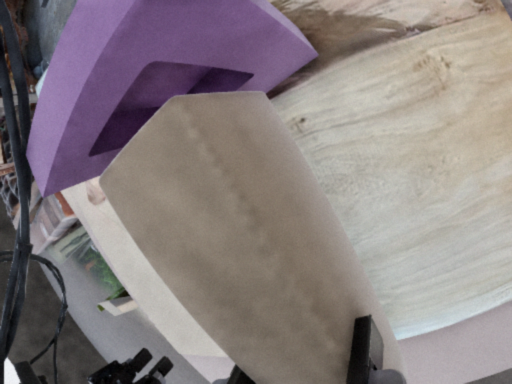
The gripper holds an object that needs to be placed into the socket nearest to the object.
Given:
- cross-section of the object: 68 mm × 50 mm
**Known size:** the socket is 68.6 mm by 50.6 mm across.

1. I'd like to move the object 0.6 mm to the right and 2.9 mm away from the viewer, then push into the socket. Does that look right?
Not yet. Tilt the object's back end 4.3 degrees toward the viewer, pivoting on its leading end. Turn it 2.1 degrees anticlockwise, as seen from its back end. Then make that move, and push it straight in.

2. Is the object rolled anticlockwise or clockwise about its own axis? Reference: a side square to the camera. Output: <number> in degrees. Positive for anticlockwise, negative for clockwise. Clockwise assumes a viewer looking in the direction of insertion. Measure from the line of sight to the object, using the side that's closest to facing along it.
34.6

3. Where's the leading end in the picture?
[186, 125]

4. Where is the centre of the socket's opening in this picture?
[177, 107]

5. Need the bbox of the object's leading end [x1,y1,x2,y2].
[94, 88, 262, 180]

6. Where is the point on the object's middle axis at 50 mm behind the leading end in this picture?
[252, 229]

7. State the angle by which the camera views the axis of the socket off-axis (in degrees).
68.7 degrees

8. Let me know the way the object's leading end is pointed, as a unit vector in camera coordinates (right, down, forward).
[-0.53, -0.84, -0.14]

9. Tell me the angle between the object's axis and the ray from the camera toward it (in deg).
77.4 degrees

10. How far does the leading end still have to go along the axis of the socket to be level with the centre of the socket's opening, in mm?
9.8 mm

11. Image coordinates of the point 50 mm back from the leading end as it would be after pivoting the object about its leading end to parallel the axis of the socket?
[253, 231]

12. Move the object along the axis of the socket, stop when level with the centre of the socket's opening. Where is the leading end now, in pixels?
[174, 106]

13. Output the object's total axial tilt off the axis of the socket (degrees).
4.3 degrees

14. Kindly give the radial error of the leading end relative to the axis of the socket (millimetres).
2.9 mm
